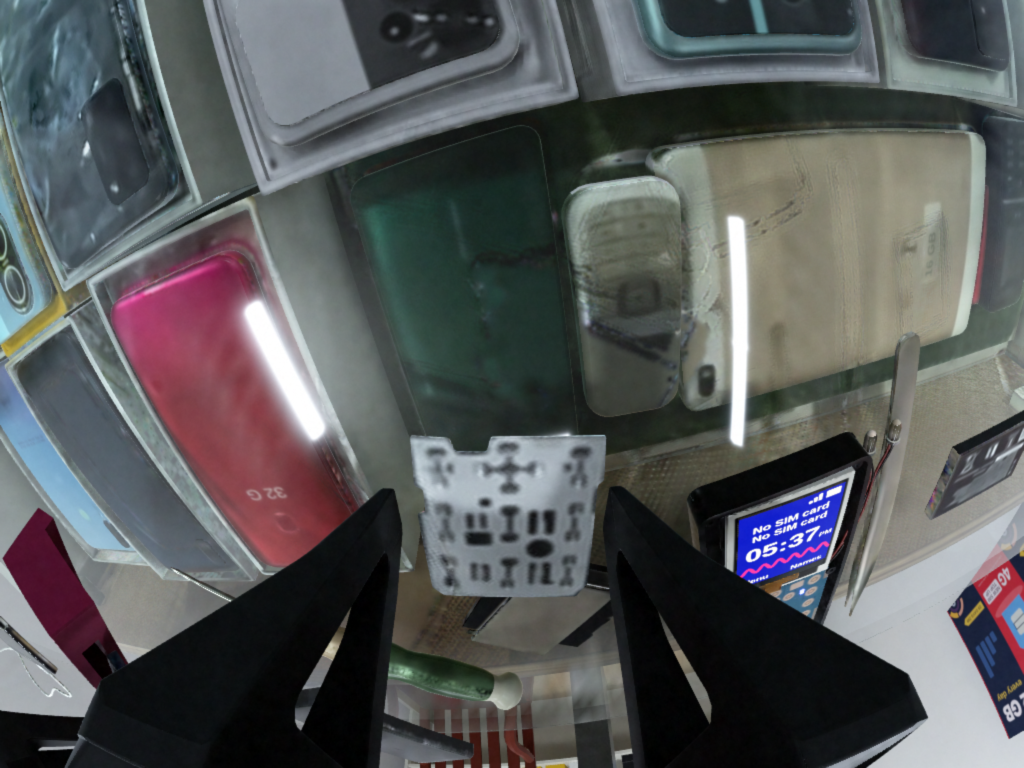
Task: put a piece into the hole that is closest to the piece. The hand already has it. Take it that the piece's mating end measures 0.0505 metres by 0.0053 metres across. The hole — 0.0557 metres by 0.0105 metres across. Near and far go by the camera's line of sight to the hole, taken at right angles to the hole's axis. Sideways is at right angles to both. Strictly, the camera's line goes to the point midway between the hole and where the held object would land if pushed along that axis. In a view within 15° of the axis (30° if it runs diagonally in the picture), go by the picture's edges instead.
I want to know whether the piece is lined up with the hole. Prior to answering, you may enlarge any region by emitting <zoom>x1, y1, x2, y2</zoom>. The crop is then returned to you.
<zoom>60, 600, 160, 700</zoom>
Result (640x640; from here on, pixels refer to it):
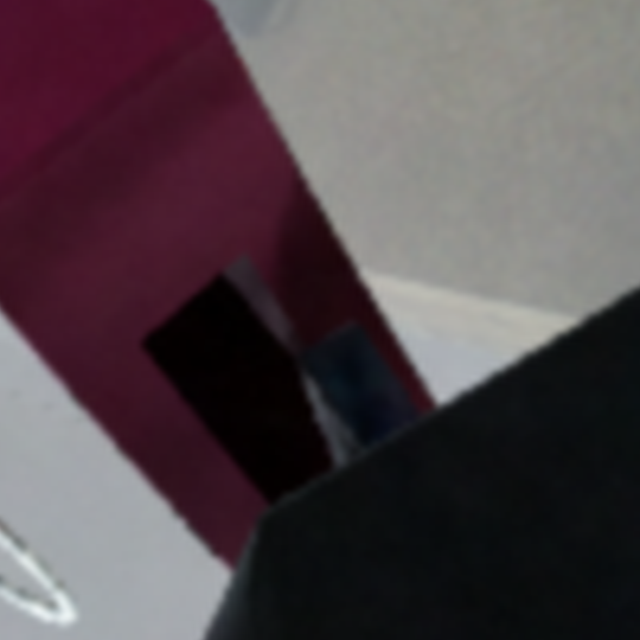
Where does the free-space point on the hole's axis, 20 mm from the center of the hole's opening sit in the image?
(467, 635)
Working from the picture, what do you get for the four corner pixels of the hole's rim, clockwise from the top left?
(138, 342), (244, 252), (407, 492), (323, 568)
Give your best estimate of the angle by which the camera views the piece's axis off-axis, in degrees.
70°
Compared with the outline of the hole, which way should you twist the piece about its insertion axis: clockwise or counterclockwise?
Twist it counterclockwise.
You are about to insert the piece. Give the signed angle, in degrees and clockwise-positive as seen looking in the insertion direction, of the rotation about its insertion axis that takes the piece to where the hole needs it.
-6°
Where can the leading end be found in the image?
(361, 448)
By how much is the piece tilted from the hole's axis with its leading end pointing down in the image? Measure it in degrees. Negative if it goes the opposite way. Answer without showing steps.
-7
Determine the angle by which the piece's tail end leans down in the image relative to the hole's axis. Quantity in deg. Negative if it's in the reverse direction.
7
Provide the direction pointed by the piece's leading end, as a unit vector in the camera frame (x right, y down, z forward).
[-0.78, -0.60, 0.19]
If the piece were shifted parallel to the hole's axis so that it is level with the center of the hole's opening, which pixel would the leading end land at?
(317, 396)
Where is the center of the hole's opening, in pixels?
(285, 427)
